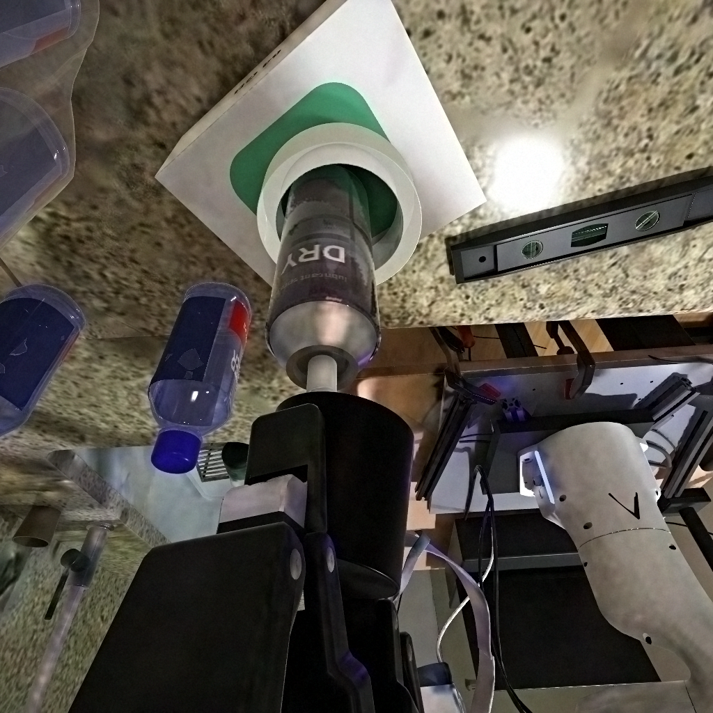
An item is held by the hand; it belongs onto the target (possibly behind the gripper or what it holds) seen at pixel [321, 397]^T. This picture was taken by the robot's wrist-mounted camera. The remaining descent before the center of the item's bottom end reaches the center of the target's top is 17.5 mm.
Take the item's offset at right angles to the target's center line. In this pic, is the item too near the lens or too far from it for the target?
Too near
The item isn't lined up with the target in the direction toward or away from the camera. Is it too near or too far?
Too near
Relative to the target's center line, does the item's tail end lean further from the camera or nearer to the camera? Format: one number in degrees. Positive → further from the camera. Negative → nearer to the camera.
3
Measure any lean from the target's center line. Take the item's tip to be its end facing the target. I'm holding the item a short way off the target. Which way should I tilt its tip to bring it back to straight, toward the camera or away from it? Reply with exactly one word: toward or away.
away
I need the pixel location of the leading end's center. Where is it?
(343, 433)
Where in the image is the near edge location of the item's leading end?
(344, 392)
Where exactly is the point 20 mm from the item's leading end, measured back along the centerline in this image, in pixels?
(331, 485)
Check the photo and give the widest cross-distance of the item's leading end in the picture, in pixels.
143 px
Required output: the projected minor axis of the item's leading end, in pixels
71 px
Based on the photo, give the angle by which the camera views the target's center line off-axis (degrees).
53°
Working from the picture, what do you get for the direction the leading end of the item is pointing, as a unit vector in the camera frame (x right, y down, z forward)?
[0.18, -0.75, 0.64]
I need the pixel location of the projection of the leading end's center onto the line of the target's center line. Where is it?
(320, 435)
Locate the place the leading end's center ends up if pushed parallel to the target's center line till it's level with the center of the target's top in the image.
(343, 394)
